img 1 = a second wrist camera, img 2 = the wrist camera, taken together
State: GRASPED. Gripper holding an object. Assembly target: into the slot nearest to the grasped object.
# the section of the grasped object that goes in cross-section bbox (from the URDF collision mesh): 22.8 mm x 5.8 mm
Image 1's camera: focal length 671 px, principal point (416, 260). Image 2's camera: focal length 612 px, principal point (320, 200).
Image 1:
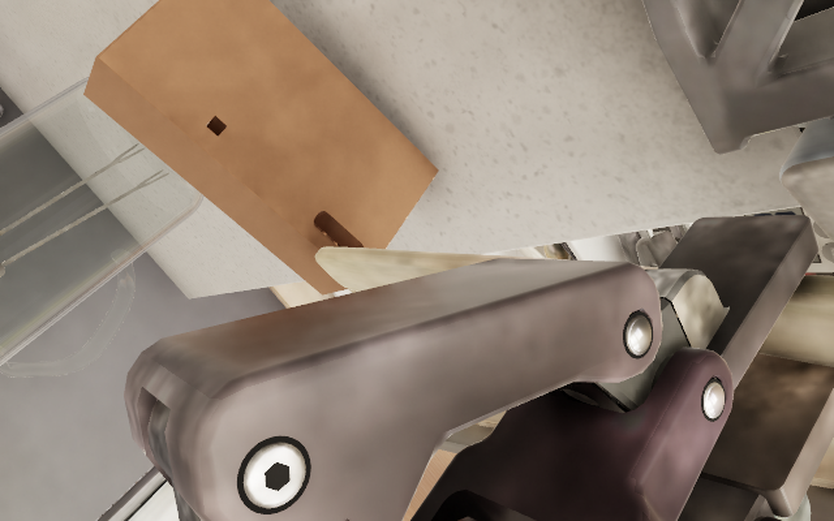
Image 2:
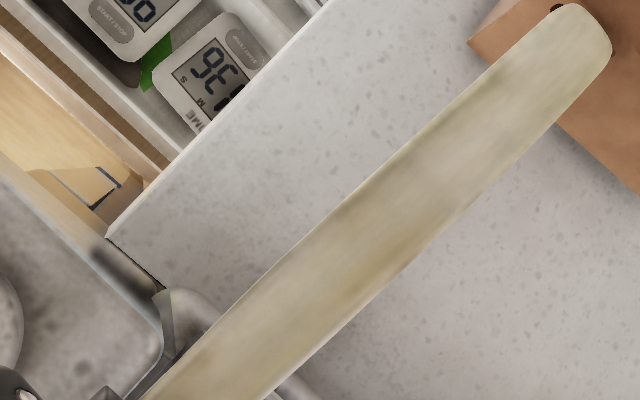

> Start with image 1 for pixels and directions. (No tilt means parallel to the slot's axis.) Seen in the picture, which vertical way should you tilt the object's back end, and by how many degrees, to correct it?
Up, 11°
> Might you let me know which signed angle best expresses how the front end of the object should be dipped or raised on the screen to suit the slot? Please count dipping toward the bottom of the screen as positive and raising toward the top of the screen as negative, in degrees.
+11°
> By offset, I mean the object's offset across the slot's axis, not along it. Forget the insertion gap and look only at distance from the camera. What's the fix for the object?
Move it away from the camera.
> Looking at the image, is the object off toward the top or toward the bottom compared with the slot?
It's off toward the bottom of the image.
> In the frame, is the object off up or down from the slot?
down
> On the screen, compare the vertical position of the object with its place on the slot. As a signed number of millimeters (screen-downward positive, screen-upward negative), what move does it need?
-11 mm
